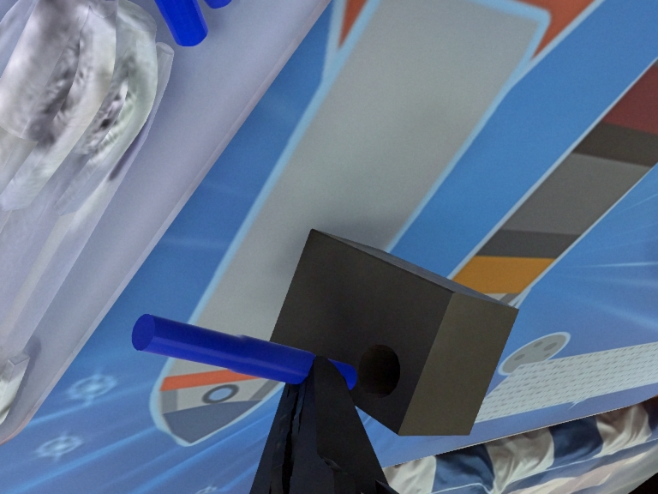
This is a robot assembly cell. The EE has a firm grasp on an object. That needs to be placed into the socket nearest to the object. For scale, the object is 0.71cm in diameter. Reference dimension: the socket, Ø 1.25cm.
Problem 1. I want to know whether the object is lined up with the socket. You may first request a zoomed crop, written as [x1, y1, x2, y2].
[240, 264, 470, 494]
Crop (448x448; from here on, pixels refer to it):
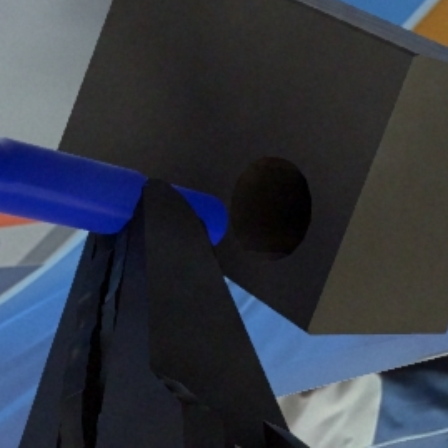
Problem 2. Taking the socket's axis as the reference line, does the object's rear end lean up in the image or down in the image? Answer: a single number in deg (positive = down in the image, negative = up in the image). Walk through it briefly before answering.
Leading end at (212, 222)
30 mm back along its center line: (29, 181)
If it were straight, that would be at (15, 206)
The difference has a component of 26.1 px up in the image
At about 10.29 px/mm, that's 26.1 / 10.29 = 2.5 mm
Its rear end leans asin(2.5 / 30) = 5° that way, so its leading end points down in the image
Final answer: -5
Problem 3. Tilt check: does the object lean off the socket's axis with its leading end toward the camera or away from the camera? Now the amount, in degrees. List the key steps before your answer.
If it were straight, the object would be seen about 41° from end-on
It's seen about 38° from end-on
Its rear end leans 41 - 38 = 3° toward the camera, so its leading end points away from the camera
Final answer: away, 3°
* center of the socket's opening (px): (269, 208)
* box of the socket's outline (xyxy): [230, 156, 311, 261]
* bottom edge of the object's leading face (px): (209, 249)
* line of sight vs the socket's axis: 38°
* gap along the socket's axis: 10.3 mm
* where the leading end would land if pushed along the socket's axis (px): (268, 227)
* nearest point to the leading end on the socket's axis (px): (214, 202)
